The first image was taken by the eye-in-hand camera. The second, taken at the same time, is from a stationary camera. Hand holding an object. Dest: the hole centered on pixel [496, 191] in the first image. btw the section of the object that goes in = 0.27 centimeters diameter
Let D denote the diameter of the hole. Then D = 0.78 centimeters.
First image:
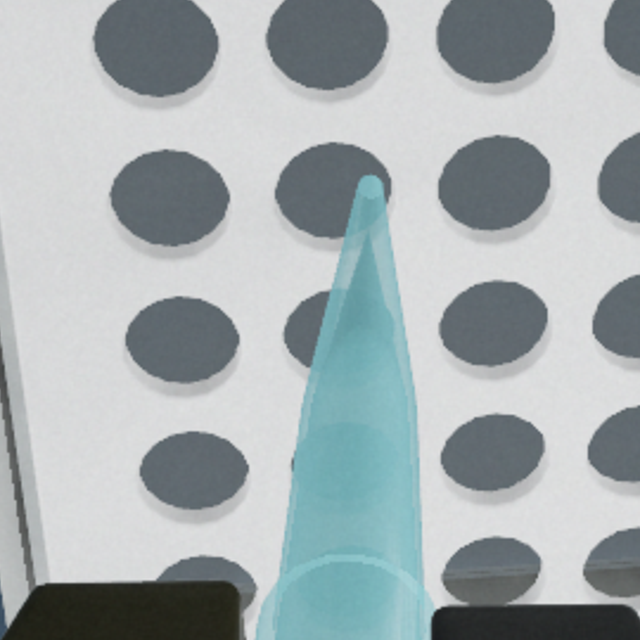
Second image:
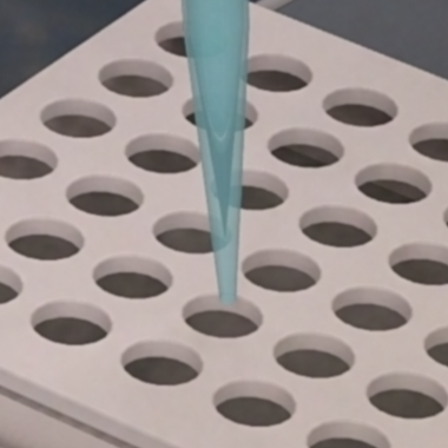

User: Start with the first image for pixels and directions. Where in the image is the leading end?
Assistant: (370, 186)
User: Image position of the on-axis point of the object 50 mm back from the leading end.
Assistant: (350, 592)
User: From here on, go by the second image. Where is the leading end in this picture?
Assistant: (228, 299)
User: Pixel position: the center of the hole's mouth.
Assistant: (281, 269)
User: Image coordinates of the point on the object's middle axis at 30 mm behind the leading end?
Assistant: (215, 37)
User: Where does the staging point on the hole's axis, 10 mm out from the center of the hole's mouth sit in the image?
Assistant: (290, 183)
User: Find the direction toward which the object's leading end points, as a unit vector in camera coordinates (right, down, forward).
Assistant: [0.06, 0.81, 0.59]
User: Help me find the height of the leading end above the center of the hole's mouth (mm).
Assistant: 0.3 mm
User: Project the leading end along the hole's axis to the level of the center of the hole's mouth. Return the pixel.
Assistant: (227, 301)
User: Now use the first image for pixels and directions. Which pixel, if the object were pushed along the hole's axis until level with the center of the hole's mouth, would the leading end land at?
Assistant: (370, 184)
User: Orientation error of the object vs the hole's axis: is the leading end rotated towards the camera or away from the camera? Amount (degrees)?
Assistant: Away, 6°
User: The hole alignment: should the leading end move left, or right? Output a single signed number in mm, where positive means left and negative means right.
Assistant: -8.0
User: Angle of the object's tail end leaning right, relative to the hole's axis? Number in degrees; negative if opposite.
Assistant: -5
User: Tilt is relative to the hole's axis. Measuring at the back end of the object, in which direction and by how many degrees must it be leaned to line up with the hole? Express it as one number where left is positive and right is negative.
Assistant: -5°
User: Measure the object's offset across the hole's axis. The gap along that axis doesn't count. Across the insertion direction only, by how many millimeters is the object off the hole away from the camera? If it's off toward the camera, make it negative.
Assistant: -2.5 mm
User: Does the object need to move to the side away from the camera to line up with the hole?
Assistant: Yes
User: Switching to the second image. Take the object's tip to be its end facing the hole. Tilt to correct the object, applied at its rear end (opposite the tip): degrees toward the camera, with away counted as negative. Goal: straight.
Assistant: -3°
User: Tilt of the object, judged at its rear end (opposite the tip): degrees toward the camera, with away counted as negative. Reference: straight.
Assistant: 3°
